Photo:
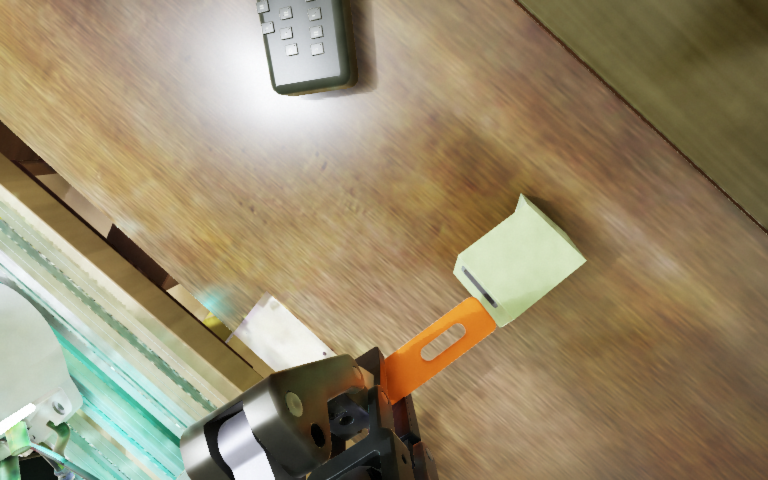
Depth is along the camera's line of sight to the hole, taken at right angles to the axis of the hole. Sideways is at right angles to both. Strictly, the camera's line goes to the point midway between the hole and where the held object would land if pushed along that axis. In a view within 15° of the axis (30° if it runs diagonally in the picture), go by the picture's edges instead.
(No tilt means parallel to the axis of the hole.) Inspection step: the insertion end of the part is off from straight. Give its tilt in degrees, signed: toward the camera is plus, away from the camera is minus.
4°
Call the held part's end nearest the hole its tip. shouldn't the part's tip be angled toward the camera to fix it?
no
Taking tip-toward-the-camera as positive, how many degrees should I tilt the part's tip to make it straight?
-4 degrees
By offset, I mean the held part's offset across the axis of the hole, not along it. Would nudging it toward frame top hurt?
No
